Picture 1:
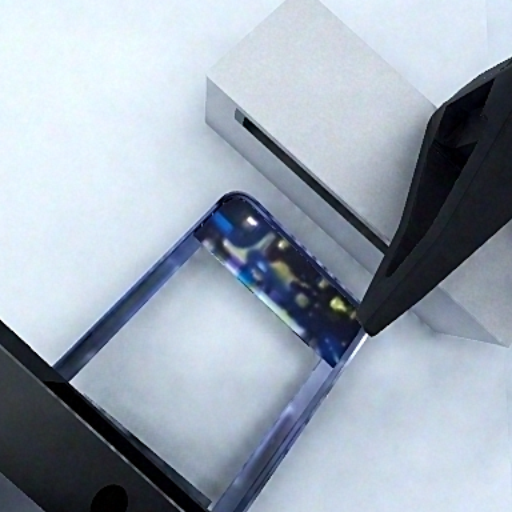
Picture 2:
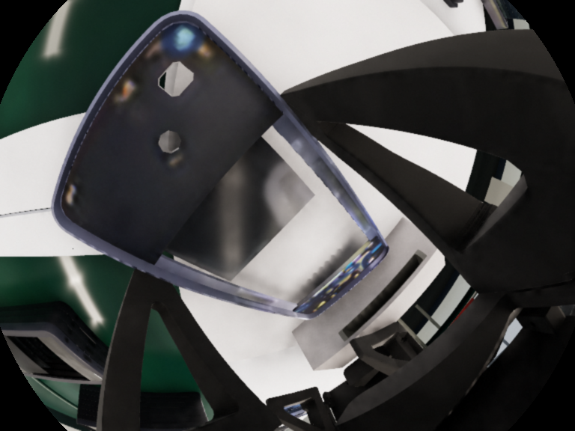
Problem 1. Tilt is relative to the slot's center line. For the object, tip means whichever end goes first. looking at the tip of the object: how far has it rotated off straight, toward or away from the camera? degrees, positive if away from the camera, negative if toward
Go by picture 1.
+5°

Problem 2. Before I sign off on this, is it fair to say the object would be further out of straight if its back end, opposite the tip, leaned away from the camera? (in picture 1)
No

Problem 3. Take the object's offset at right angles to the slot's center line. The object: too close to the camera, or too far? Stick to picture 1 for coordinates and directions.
Too far

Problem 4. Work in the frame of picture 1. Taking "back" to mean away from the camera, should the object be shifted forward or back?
forward

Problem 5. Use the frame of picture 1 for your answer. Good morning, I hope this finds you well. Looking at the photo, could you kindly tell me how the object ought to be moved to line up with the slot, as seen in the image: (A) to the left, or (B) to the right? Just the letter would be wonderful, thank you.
A

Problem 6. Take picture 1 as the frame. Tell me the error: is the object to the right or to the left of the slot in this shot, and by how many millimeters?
To the right, 8.1 millimeters

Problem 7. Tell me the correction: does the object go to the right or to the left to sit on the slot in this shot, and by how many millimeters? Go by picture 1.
To the left, 8.1 millimeters
